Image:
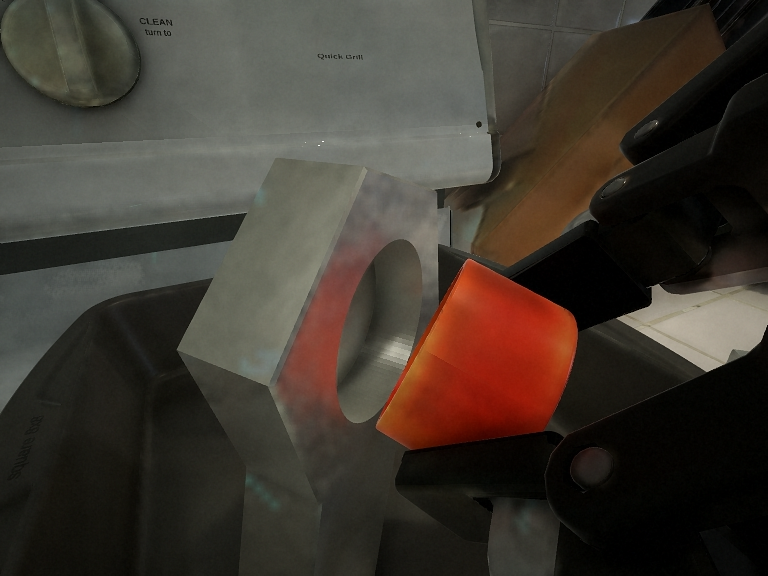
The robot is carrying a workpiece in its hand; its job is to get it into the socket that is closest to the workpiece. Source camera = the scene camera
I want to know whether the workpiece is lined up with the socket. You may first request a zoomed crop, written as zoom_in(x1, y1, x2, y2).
zoom_in(310, 130, 650, 470)
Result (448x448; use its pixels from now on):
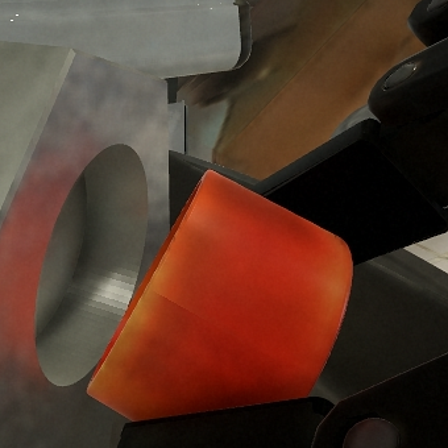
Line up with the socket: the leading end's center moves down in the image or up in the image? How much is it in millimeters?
0 mm
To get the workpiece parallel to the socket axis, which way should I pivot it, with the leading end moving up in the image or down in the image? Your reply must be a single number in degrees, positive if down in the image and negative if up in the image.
14
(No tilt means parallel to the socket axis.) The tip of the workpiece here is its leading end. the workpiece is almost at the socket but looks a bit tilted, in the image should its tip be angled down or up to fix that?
its tip should be angled down.
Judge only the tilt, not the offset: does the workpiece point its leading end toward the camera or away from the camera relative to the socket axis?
Toward
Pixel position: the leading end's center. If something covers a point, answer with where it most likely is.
[147, 278]
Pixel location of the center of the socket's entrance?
[101, 264]
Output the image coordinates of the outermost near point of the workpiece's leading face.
[145, 290]
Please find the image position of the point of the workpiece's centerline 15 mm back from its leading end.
[225, 322]
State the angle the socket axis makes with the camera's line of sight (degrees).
68°
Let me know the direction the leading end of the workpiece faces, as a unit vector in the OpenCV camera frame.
[-0.87, -0.48, 0.12]
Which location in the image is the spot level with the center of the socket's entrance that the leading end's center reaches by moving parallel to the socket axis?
[100, 265]
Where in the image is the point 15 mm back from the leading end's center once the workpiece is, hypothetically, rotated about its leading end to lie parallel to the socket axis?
[233, 302]
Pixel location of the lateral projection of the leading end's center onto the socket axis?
[148, 277]
